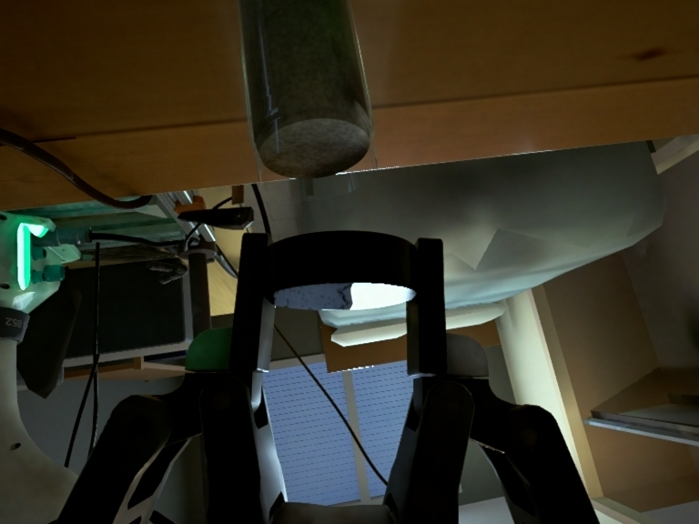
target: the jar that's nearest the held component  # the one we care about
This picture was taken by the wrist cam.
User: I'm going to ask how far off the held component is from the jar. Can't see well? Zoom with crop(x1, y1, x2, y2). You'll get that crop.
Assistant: crop(100, 0, 450, 350)
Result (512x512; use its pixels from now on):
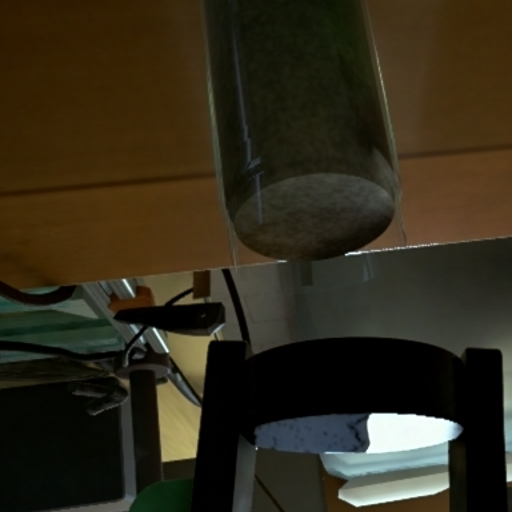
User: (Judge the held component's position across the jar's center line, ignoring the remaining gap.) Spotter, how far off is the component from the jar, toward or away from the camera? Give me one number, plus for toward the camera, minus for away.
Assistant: +6.5 mm
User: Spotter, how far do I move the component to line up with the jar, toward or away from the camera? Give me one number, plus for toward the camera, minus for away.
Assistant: -6.5 mm
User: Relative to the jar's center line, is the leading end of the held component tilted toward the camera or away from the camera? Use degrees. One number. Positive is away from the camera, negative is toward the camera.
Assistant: 0
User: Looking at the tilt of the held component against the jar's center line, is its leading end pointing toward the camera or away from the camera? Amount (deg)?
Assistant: 0°
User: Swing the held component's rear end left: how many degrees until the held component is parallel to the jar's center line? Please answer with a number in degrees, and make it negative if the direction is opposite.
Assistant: -7
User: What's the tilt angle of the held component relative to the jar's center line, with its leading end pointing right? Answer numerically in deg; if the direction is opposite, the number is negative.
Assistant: +7
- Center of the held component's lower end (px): (351, 373)
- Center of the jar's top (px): (315, 222)
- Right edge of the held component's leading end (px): (462, 369)
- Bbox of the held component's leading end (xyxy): [238, 336, 462, 399]
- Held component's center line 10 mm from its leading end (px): (353, 421)
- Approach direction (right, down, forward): [-0.15, -0.95, 0.27]
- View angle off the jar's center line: 59°
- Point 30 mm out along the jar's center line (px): (333, 345)
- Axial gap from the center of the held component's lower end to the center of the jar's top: 38.7 mm
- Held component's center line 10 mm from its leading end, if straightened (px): (359, 421)
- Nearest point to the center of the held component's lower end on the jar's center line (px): (339, 383)
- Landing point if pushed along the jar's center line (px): (325, 205)
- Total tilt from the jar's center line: 7°
